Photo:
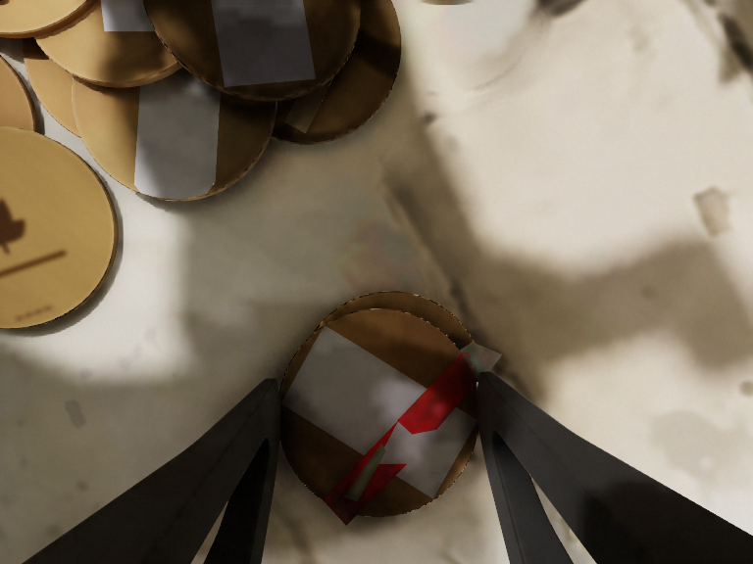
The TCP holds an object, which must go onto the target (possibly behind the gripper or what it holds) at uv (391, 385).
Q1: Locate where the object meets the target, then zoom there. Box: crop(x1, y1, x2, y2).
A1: crop(180, 180, 560, 560)
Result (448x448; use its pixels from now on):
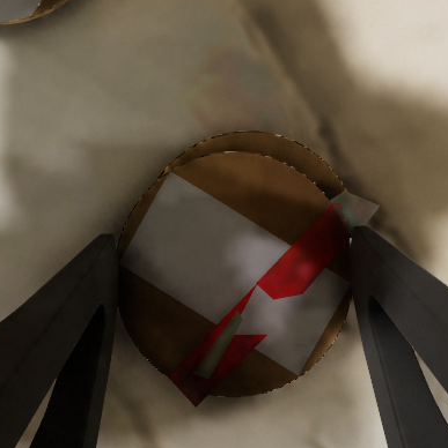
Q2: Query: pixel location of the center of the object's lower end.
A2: [234, 269]
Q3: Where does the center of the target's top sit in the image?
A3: [248, 241]
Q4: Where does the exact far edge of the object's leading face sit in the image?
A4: [256, 391]
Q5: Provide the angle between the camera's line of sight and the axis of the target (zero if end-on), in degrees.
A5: 18
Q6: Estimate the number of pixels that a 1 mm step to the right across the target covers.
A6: 4.0
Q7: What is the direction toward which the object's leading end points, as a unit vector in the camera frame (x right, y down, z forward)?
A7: [-0.03, 0.11, 0.99]
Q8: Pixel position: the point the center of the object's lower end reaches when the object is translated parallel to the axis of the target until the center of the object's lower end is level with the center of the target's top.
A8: [233, 259]
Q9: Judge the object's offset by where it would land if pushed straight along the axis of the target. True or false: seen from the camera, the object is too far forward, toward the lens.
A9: False
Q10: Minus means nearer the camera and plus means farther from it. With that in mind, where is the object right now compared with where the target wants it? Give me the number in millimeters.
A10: +3.7 mm
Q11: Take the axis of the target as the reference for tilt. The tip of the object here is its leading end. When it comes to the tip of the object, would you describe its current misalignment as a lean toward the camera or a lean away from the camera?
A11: Away
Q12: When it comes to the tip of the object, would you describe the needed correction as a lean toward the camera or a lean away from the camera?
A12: Toward
